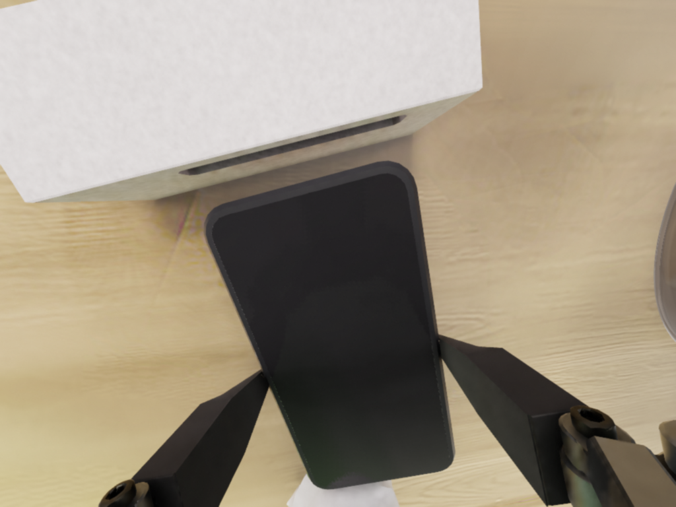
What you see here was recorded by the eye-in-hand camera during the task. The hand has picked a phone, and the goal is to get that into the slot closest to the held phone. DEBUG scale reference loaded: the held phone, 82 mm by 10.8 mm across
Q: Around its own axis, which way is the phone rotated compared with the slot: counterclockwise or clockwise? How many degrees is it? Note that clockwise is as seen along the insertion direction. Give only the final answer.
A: counterclockwise, 6°
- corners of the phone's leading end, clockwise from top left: (206, 207), (394, 156), (388, 160), (220, 206)

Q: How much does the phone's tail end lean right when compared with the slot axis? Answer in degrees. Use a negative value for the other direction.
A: 0
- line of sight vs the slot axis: 78°
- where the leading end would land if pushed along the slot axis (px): (289, 146)
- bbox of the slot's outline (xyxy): [173, 113, 410, 175]

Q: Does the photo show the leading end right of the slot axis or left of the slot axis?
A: left
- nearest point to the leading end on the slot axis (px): (305, 182)
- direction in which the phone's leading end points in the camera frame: [-0.25, -0.93, -0.27]
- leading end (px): (299, 183)

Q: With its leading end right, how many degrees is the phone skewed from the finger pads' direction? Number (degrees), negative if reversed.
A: -1
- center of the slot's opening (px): (295, 146)
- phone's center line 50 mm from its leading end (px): (333, 300)
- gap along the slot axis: 13.0 mm

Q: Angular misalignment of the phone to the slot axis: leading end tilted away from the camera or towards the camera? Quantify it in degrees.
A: away, 1°
